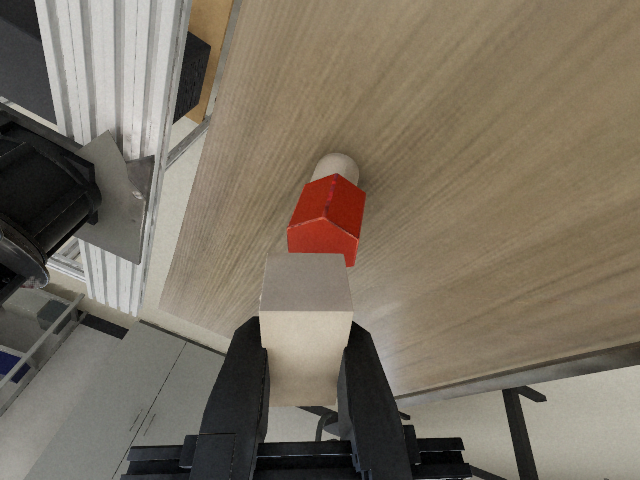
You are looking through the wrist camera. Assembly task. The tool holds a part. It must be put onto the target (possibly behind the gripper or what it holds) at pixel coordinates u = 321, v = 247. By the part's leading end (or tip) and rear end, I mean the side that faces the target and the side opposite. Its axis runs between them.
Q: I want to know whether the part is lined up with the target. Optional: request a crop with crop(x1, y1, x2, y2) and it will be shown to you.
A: crop(190, 160, 420, 390)
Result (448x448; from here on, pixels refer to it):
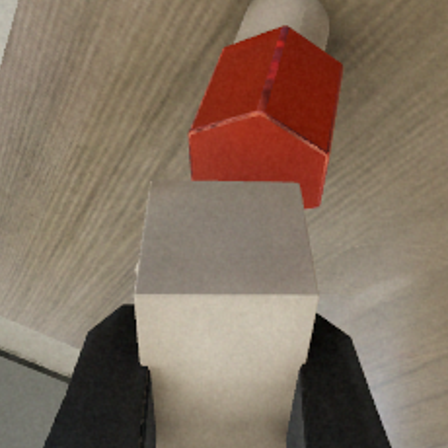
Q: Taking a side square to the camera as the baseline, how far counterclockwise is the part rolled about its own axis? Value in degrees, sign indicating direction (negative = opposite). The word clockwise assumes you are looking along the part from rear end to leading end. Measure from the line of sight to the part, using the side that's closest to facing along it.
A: -2
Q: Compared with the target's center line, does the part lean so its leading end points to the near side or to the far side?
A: far side
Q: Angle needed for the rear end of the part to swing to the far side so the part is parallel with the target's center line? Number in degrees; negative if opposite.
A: 13
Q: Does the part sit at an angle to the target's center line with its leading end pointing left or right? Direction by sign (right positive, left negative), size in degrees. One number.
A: -12
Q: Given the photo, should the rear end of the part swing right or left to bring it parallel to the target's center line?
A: left
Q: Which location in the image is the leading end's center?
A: (221, 286)
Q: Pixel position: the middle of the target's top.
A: (255, 170)
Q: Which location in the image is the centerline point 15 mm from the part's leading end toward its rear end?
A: (221, 341)
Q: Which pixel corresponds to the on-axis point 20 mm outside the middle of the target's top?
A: (239, 227)
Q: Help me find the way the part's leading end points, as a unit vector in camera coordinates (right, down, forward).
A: [-0.05, -0.59, 0.80]
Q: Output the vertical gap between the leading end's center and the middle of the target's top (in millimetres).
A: 39.0
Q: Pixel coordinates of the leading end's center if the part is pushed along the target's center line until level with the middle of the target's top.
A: (255, 164)
